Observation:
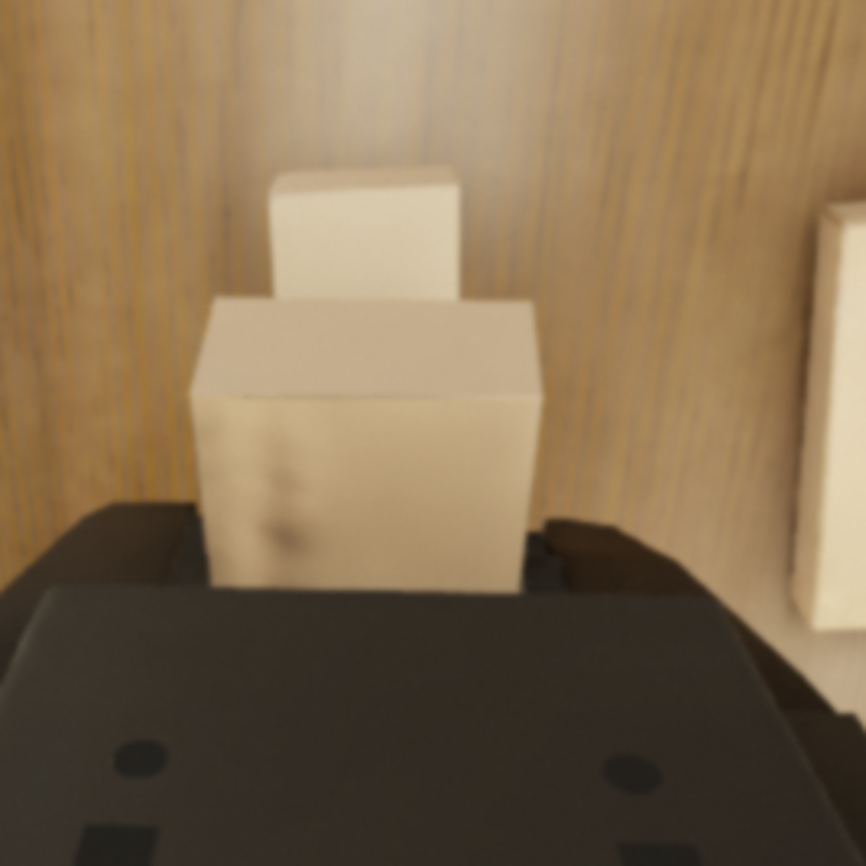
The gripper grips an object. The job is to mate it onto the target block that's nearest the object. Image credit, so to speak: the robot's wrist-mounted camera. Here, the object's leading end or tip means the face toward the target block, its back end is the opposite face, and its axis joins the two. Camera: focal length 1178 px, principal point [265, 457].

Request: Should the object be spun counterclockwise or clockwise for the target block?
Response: Counterclockwise
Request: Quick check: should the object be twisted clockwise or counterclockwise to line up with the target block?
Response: counterclockwise
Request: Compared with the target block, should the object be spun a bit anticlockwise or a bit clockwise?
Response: anticlockwise
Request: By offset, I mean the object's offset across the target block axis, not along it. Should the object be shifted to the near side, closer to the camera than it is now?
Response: No
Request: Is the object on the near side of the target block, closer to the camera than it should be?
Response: Yes
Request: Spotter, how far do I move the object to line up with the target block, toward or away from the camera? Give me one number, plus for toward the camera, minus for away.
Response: -7.8 mm
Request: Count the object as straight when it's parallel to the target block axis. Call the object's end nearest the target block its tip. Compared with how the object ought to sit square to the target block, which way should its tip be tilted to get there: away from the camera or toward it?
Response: Away from the camera
